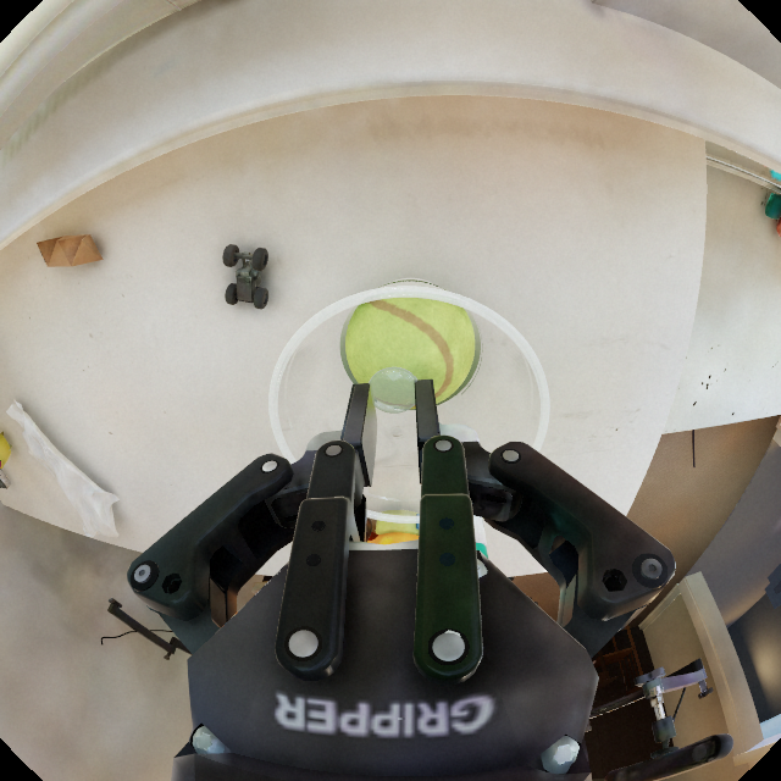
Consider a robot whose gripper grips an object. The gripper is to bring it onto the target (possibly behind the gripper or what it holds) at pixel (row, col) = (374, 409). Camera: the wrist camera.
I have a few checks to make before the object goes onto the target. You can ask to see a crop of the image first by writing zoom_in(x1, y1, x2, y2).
zoom_in(330, 300, 460, 430)
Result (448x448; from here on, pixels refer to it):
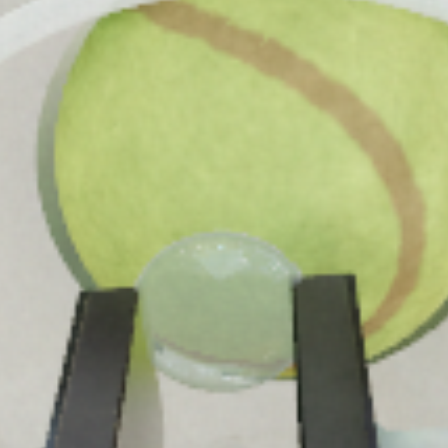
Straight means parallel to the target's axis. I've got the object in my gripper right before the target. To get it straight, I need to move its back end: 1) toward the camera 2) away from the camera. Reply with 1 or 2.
1
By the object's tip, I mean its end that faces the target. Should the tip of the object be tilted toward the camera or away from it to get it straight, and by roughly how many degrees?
Away from the camera, 5°
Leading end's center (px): [221, 299]
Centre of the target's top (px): [275, 257]
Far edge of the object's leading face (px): [218, 368]
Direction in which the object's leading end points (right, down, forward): [0.02, -0.57, 0.82]
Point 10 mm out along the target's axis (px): [274, 297]
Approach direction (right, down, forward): [0.06, -0.50, 0.86]
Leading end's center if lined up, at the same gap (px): [274, 300]
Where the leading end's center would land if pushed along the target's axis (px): [225, 255]
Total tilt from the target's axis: 5°
